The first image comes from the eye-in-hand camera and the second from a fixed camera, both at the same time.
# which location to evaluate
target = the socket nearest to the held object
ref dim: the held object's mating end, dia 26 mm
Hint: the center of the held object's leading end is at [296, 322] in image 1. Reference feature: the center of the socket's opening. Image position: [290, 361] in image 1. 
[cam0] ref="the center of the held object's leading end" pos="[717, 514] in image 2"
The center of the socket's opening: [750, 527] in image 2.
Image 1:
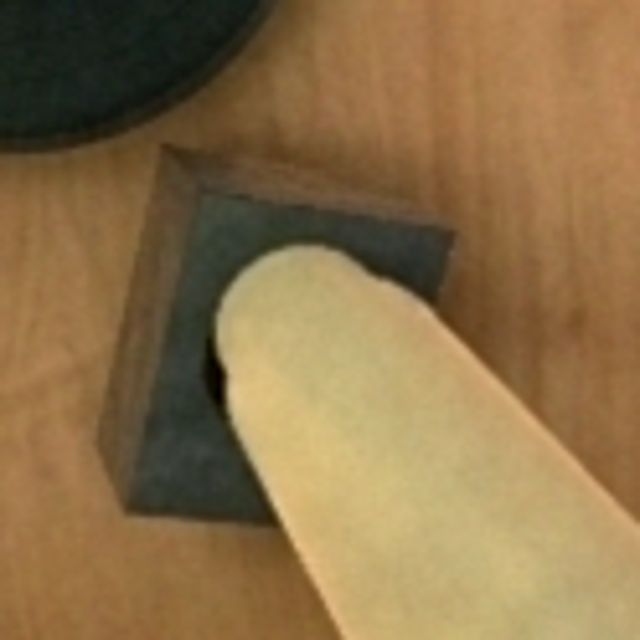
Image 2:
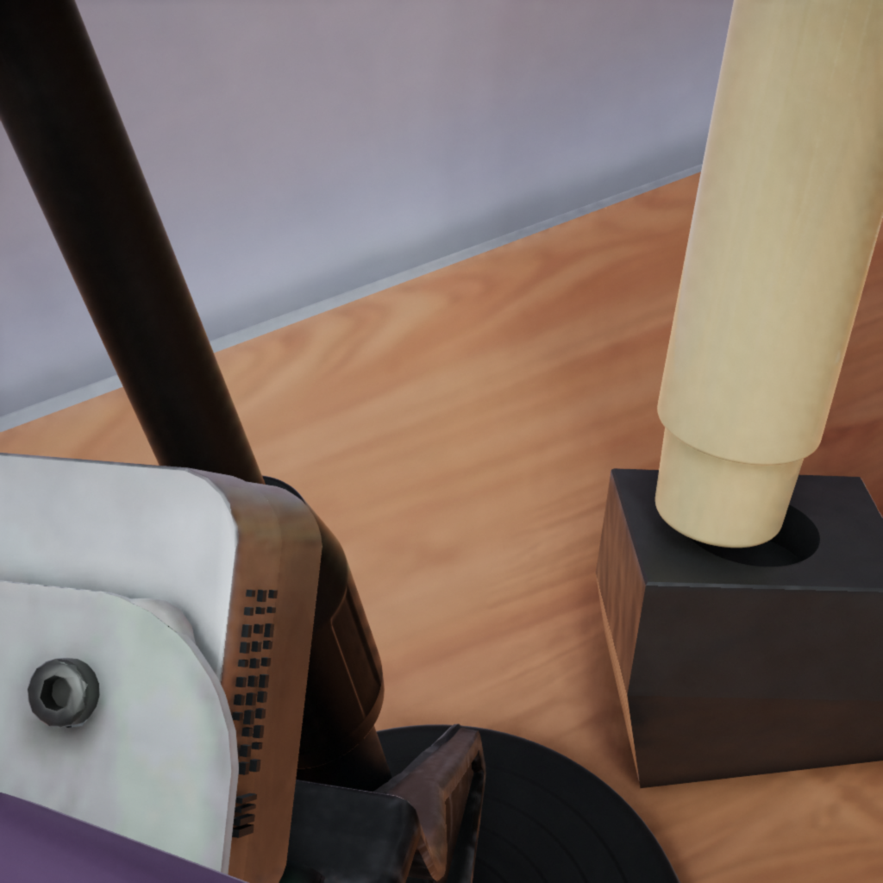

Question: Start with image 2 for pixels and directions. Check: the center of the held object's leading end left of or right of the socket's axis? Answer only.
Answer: Left

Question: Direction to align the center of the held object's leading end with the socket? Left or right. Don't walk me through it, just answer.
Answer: Right

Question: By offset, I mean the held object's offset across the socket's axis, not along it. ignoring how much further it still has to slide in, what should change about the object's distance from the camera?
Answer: make it farther

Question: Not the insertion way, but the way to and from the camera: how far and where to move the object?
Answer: 4.7 mm farther from the camera
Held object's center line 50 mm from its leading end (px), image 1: [410, 479]
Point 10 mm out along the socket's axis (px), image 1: [310, 386]
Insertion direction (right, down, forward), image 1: [-0.32, -0.32, 0.89]
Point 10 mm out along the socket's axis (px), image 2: [758, 484]
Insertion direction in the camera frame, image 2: [-0.08, 0.87, 0.49]
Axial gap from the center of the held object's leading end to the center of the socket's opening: 0.43 cm
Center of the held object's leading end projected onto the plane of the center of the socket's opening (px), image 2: [713, 533]
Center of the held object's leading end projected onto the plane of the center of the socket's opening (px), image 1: [288, 312]
